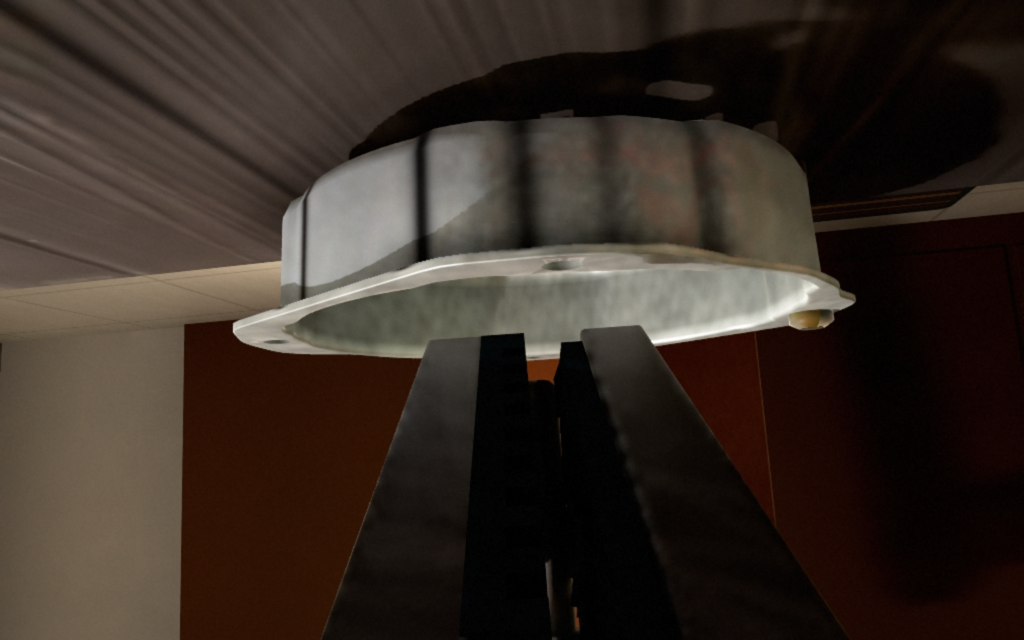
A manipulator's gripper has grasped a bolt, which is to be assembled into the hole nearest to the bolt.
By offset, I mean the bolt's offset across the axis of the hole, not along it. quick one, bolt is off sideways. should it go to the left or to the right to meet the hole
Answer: to the right
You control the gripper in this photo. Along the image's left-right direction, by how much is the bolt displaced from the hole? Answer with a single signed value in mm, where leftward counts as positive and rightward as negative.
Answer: +3.7 mm
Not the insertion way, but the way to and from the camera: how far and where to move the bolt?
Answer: 3.5 mm farther from the camera
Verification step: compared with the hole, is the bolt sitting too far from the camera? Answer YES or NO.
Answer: NO
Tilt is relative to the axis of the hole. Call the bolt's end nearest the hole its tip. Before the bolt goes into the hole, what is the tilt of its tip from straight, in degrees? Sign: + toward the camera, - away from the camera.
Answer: -5°
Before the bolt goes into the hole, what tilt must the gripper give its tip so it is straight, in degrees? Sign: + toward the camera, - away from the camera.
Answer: +5°
